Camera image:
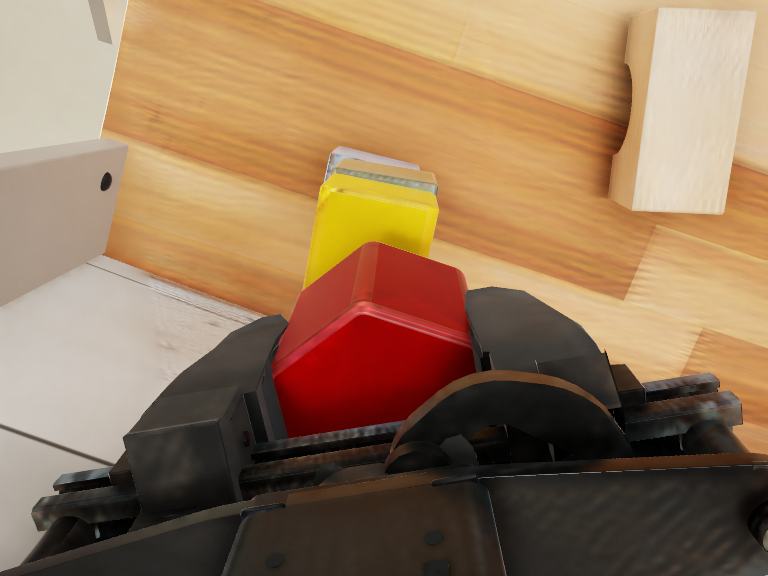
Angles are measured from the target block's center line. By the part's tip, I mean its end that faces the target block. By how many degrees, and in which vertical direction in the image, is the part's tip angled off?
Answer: 3.4° up

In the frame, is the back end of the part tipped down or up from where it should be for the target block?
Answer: down

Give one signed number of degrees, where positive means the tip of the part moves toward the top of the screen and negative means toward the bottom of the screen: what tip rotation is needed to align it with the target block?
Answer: -3.4

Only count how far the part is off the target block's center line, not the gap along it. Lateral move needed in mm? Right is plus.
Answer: -5.3 mm

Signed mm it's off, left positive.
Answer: -5.3 mm

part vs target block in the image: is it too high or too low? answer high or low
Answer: low

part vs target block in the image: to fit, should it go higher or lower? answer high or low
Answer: high

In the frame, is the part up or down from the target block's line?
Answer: It's down from the line in the frame.
